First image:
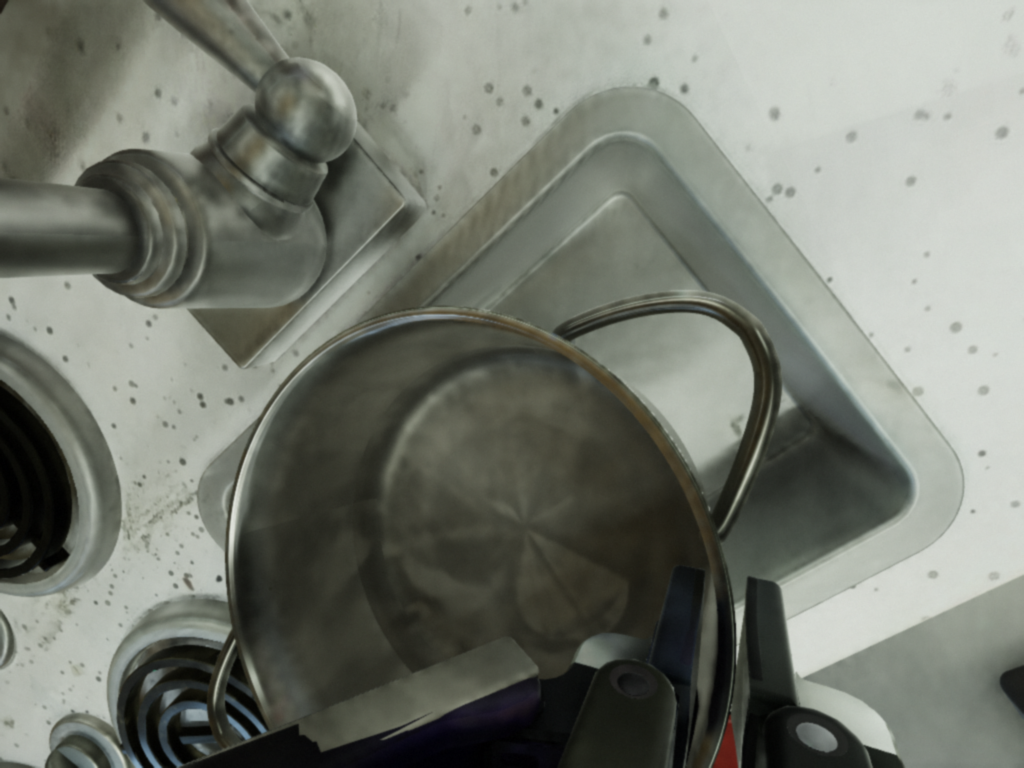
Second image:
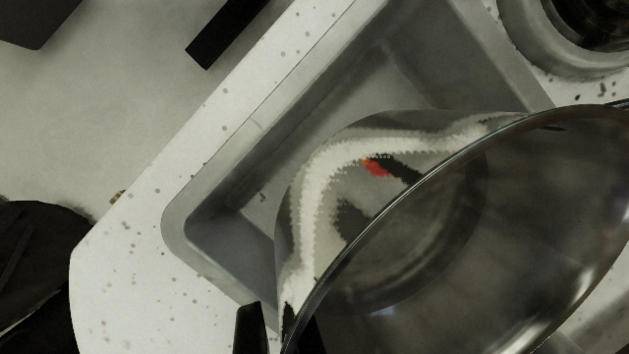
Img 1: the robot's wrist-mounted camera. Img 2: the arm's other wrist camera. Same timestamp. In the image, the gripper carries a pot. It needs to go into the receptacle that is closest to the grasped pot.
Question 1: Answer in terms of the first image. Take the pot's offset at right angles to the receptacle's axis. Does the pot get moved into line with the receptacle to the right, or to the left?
left
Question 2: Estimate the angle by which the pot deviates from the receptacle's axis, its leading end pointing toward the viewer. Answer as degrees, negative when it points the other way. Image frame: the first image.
-10
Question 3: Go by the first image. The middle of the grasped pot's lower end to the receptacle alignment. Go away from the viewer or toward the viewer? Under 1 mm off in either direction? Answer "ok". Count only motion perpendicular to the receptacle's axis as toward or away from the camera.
away
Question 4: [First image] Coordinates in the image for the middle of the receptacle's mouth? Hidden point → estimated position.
x=522, y=502
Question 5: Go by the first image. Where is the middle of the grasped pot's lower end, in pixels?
x=526, y=526
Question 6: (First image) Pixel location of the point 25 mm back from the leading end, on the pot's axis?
x=494, y=547
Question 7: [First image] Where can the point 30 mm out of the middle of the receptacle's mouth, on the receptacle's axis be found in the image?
x=506, y=544
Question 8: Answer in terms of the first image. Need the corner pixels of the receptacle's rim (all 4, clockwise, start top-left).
x=213, y=504, x=629, y=113, x=935, y=499, x=451, y=761
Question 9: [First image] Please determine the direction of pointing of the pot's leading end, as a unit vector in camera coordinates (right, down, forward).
[0.40, 0.00, 0.92]
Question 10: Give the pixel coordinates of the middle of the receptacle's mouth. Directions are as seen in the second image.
x=371, y=193
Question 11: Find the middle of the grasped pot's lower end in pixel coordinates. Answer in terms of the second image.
x=376, y=215
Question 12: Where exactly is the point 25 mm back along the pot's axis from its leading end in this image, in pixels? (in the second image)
x=405, y=244
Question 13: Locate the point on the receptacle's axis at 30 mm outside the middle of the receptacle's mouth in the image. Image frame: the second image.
x=389, y=208
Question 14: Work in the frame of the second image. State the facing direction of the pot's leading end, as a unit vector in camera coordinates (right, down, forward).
[-0.28, -0.39, 0.88]
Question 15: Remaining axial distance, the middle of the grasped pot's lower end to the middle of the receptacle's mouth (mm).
26 mm
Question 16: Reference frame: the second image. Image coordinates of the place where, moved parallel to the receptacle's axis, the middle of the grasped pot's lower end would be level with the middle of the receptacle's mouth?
x=363, y=201
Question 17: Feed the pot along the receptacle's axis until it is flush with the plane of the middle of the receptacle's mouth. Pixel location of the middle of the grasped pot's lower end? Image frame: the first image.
x=537, y=491
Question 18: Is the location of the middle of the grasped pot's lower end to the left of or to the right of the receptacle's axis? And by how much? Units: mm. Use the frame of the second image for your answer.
left, 5 mm
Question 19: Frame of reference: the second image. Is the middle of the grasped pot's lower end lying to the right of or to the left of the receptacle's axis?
left
